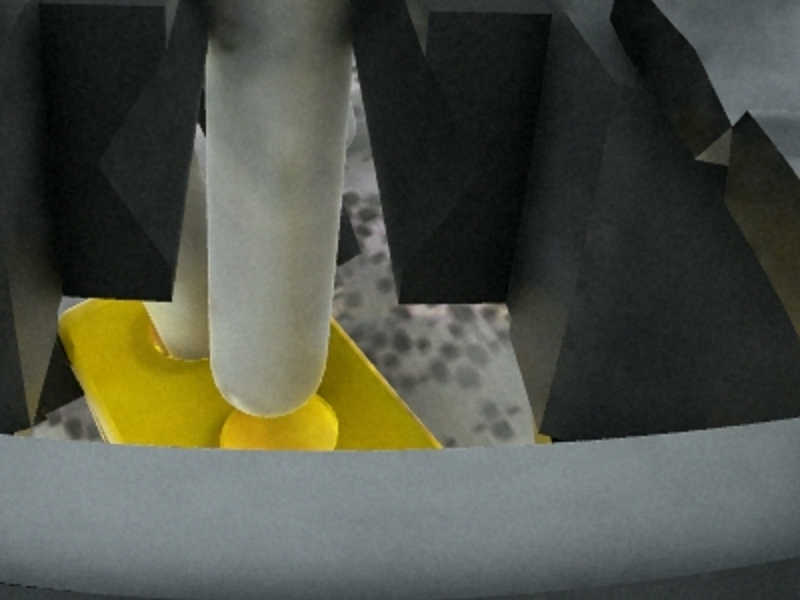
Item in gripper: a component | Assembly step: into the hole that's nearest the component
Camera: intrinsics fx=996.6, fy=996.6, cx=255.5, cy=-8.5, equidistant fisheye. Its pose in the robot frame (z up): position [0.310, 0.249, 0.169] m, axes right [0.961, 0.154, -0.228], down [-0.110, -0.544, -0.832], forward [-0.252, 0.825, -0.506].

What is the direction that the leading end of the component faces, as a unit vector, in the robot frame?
[-0.22, -0.19, -0.96]

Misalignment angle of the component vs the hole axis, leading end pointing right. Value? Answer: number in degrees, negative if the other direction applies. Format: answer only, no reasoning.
-16.2

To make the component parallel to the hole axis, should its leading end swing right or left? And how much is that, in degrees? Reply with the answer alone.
right, 16.2°

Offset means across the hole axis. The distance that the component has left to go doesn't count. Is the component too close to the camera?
No.

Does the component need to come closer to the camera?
Yes.

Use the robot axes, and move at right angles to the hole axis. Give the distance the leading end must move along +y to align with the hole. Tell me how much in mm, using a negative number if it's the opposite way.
-4.6

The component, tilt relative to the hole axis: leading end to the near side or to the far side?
near side

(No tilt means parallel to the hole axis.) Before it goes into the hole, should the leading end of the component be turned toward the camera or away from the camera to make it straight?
away

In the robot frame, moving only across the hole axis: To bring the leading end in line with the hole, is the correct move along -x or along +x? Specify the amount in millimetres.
+x, 1.2 mm

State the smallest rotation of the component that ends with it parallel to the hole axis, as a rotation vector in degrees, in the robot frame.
[11, -13, 0]

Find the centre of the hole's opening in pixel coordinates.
(278, 435)

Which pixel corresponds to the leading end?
(266, 389)

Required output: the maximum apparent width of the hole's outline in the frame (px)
113 px

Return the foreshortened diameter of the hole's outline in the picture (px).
90 px

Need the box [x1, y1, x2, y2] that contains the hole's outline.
[223, 390, 334, 483]

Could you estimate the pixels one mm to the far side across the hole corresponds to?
5.7

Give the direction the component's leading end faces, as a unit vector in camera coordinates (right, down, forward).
[-0.02, 0.92, 0.39]

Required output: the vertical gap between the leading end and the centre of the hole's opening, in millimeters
5.1 mm

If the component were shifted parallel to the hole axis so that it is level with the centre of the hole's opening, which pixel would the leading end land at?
(274, 409)

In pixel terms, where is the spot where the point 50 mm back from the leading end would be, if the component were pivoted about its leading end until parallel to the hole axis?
(164, 120)

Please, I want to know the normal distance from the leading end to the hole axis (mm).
4.7 mm
